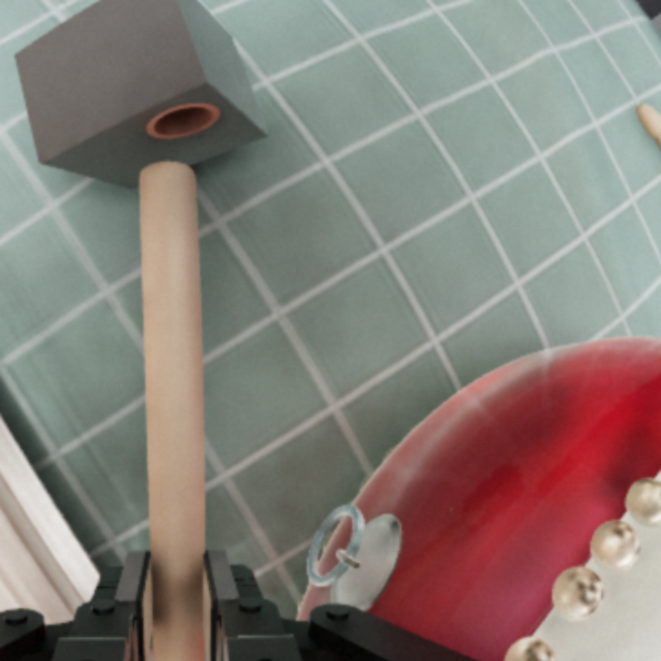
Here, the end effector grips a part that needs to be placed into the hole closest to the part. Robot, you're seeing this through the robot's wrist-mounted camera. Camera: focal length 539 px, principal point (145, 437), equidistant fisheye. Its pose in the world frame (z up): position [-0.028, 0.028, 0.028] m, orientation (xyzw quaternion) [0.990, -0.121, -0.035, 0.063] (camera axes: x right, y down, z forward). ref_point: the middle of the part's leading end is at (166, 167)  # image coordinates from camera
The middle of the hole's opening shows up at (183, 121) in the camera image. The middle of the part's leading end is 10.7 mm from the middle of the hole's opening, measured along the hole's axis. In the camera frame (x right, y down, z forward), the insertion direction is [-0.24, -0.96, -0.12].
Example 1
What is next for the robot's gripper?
Swing the part's back end 12.2° right, pivoting on its leading end. Shift the part 8 mm right and 4 mm toward the camera. Then push it straight in.
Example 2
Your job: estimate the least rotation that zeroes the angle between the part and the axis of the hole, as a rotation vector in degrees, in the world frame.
[0, 0, 12]
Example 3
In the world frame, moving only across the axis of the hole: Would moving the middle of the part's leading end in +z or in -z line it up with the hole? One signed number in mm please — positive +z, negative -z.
5
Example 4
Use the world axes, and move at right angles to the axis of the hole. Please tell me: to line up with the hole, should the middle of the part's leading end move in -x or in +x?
+x
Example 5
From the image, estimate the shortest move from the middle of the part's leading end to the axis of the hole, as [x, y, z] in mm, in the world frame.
[7.6, 0.0, 5.3]
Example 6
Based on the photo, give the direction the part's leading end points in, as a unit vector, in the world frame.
[0.21, 0.98, 0.00]
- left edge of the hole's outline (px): (153, 129)
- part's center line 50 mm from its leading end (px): (173, 343)
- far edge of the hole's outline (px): (186, 133)
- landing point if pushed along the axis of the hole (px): (157, 135)
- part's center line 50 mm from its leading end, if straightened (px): (212, 338)
